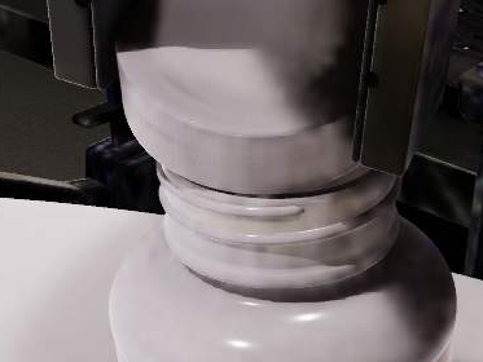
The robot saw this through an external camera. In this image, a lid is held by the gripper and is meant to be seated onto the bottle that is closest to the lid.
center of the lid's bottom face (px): (261, 92)
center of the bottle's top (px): (279, 143)
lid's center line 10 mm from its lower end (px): (259, 38)
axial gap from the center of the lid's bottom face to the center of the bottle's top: 7 mm
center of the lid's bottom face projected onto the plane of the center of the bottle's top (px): (263, 136)
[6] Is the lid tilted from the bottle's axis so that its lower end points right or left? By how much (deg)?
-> 1° left
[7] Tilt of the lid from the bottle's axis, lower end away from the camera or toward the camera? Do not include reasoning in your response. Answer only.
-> away
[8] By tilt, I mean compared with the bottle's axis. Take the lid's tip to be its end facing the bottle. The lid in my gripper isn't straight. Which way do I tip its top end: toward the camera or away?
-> Away from the camera.
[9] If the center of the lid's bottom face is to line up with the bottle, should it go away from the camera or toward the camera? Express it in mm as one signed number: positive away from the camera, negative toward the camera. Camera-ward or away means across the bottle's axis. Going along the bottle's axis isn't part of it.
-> -3
